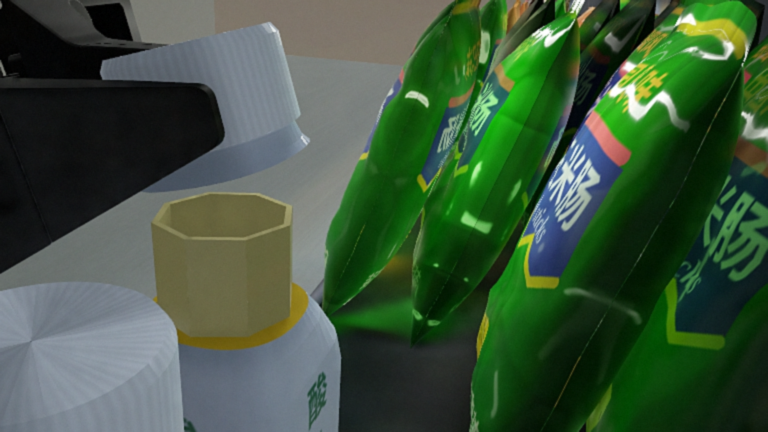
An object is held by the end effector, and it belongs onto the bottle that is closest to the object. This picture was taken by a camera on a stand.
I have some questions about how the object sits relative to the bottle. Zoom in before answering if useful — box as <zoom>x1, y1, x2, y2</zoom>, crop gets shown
<zoom>140, 0, 430, 290</zoom>
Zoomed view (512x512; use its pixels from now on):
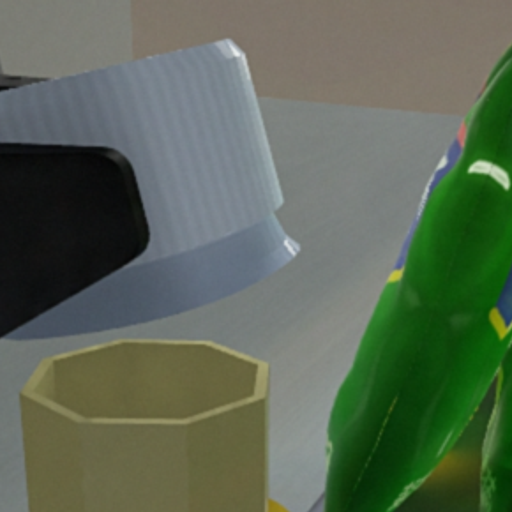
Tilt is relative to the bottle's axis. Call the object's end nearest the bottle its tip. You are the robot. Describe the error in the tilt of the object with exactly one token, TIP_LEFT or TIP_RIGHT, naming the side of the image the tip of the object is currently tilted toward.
TIP_RIGHT
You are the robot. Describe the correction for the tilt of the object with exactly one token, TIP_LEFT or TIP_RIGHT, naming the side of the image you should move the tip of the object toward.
TIP_LEFT
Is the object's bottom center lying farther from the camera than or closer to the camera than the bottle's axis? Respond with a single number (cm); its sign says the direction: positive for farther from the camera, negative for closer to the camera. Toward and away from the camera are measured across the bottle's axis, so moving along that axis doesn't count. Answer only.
0.26
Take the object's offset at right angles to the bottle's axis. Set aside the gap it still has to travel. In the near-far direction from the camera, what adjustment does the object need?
Move it nearer the camera.
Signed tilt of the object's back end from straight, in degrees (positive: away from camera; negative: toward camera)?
+5°
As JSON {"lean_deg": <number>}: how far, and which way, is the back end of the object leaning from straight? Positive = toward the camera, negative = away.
{"lean_deg": -5}
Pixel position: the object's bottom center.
(153, 285)
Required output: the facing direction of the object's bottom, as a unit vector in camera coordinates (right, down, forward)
[0.21, 0.92, 0.33]
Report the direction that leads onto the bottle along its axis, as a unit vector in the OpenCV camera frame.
[-0.06, 0.93, 0.36]
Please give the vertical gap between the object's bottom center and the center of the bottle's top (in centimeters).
1.12 cm
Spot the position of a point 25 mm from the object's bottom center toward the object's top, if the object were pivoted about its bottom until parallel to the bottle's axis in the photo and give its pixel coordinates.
(146, 79)
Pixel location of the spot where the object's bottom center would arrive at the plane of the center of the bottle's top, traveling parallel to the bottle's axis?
(156, 370)
